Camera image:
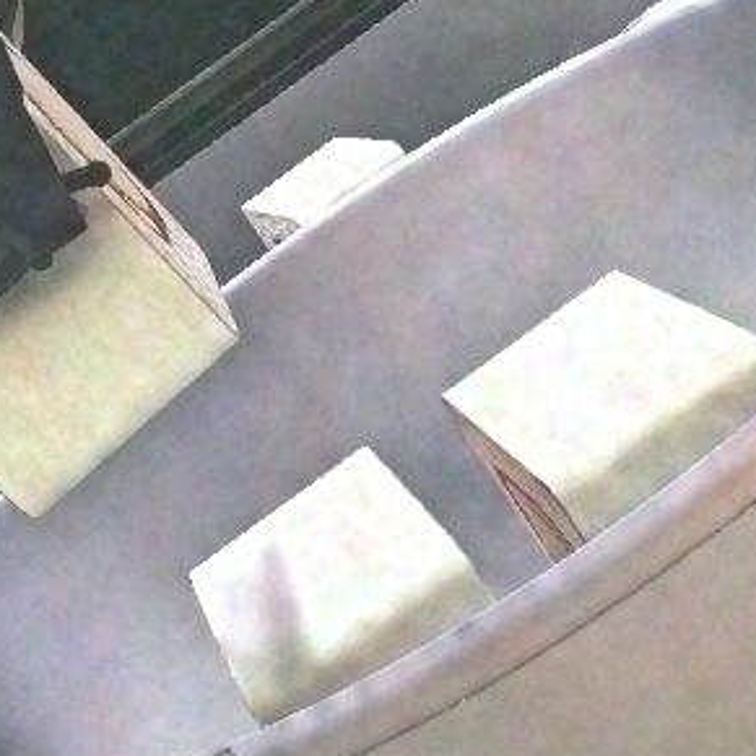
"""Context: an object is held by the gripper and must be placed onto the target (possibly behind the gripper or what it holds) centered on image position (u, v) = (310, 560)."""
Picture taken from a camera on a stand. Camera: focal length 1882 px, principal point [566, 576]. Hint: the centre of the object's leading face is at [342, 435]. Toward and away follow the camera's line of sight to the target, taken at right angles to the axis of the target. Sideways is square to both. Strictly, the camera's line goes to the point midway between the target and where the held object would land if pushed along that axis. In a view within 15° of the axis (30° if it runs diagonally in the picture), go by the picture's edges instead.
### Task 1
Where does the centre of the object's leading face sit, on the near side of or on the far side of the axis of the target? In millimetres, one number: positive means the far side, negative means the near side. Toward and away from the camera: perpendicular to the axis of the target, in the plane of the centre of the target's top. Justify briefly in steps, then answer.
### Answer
Leading end at [342, 435], target at [310, 560]
Gap along the axis ≈ 6.4 mm
Pushed straight on, it lands at [382, 490]
Its miss has a component of 13.8 px to the far side
Scale that way ≈ 3.85 px/mm
Offset = 13.8 / 3.85 = 3.6 mm
Final answer: 3.6

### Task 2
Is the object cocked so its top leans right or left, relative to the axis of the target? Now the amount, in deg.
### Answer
7° left

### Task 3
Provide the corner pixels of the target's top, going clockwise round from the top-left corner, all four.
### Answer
[182, 573], [364, 441], [463, 544], [243, 706]

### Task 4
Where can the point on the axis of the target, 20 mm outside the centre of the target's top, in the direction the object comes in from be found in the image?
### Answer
[173, 379]

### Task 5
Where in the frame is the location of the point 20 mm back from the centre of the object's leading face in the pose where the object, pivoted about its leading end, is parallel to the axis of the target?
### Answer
[209, 248]
